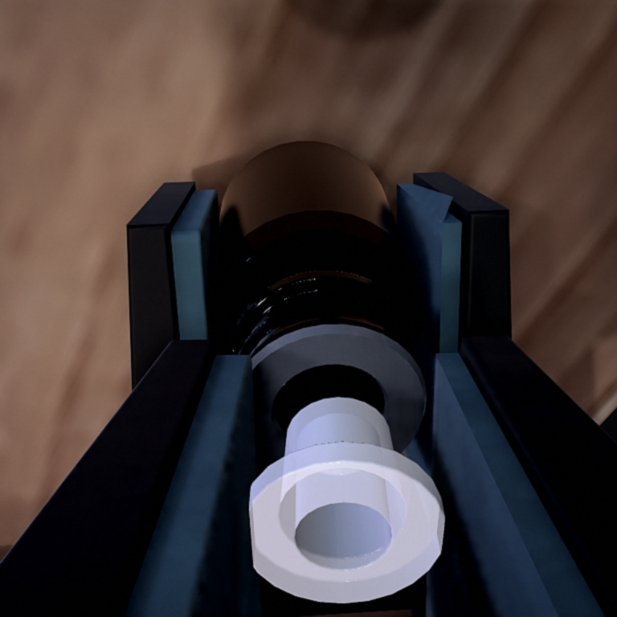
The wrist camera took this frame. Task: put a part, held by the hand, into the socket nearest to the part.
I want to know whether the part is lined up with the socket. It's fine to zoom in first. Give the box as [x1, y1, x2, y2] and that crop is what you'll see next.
[160, 250, 480, 570]
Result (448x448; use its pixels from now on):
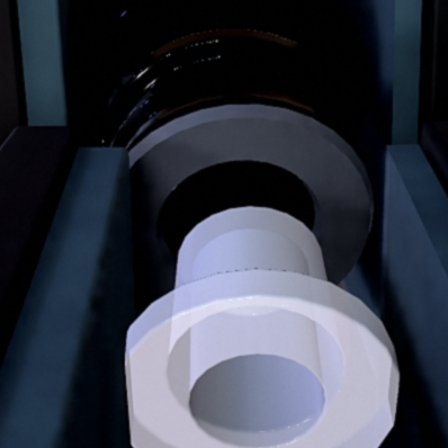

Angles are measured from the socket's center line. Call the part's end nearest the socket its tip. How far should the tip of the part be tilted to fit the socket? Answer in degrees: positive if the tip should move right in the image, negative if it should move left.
-3°

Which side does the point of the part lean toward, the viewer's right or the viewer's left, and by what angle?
The viewer's right, 3°

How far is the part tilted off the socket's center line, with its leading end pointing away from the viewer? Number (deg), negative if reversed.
0

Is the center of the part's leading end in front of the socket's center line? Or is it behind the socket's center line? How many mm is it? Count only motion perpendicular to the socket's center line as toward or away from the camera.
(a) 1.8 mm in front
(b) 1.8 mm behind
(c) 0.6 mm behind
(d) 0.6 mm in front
b
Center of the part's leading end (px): (249, 262)
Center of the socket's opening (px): (239, 228)
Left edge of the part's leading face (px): (177, 269)
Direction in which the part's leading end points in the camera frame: [0.00, -0.52, 0.85]
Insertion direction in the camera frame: [-0.06, -0.51, 0.86]
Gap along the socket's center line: 1.7 mm
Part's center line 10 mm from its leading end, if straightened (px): (265, 371)
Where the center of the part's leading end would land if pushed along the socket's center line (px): (247, 246)
